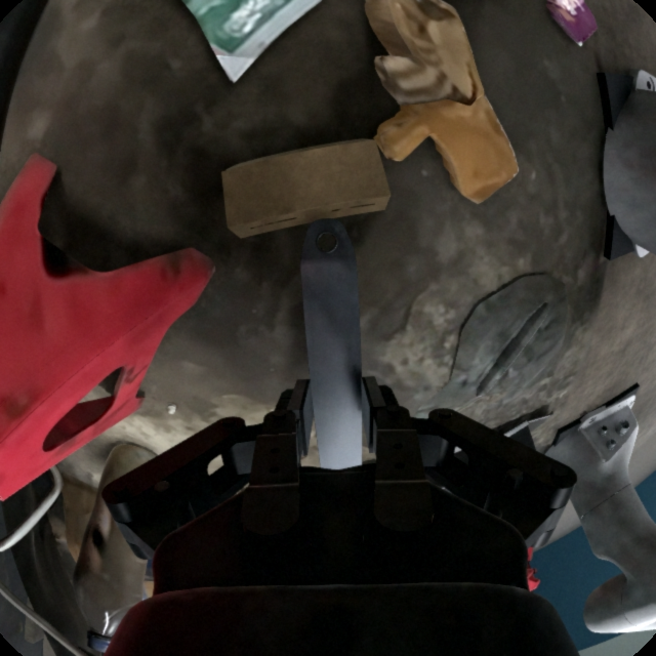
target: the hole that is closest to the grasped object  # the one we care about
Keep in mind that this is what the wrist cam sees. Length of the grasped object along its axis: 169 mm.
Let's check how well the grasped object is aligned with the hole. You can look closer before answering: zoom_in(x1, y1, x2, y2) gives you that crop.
zoom_in(160, 140, 420, 400)
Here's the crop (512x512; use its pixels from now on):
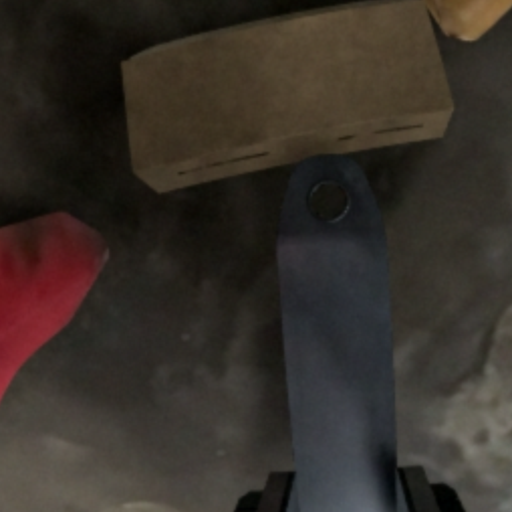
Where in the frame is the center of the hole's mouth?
(376,132)
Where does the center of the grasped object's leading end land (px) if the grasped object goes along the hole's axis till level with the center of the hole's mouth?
(322,141)
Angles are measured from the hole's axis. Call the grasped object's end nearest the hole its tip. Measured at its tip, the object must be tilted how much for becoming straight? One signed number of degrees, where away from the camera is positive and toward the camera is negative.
+9.6°
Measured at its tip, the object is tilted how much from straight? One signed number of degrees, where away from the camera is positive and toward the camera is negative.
-9.6°
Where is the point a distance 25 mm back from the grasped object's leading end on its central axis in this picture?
(332,260)
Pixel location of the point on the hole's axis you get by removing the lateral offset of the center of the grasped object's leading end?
(379,145)
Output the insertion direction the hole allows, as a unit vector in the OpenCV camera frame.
[-0.18, -0.98, -0.02]
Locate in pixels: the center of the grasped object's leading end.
(325,154)
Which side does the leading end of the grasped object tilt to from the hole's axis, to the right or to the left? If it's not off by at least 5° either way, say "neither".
right
